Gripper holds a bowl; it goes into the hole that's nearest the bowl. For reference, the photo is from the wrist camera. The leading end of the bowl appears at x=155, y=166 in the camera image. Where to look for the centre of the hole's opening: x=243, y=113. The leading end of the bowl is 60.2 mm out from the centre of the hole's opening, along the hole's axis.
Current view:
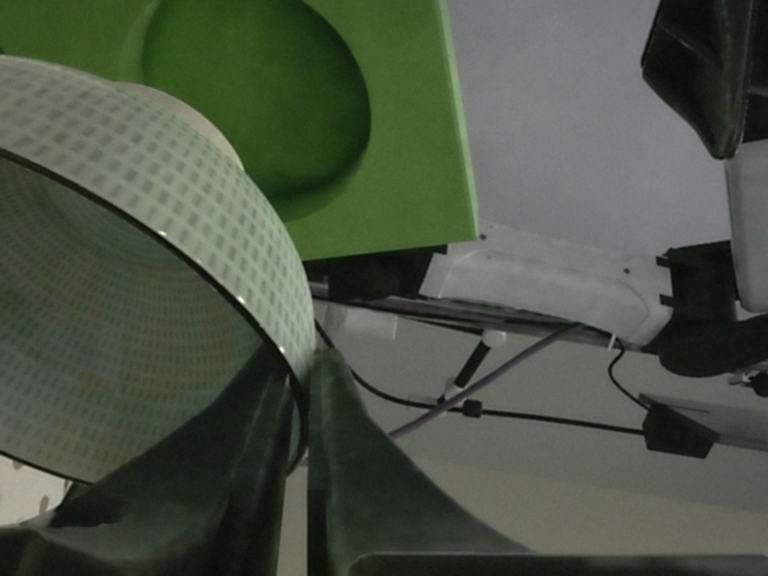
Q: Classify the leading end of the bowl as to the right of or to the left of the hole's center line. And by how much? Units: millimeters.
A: Left, 3.9 mm
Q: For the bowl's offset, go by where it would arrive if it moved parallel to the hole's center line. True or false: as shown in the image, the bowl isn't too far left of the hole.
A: False
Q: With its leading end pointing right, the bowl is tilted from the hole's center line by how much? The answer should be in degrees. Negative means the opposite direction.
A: 6.7
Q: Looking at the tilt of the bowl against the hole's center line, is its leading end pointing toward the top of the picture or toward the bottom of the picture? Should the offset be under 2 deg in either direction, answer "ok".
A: Up
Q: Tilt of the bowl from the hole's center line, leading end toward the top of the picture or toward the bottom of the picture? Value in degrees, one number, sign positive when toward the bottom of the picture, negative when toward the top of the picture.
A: -13.1
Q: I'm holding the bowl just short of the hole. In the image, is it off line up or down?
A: up
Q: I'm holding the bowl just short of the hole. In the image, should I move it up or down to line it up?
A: down
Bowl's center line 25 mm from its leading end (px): x=107, y=237
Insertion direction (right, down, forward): [0.12, -0.58, 0.81]
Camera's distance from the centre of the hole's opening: 24.3 cm
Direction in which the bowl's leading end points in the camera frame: [0.23, -0.73, 0.64]
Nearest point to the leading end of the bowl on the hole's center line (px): x=178, y=205
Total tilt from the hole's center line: 14.8 deg
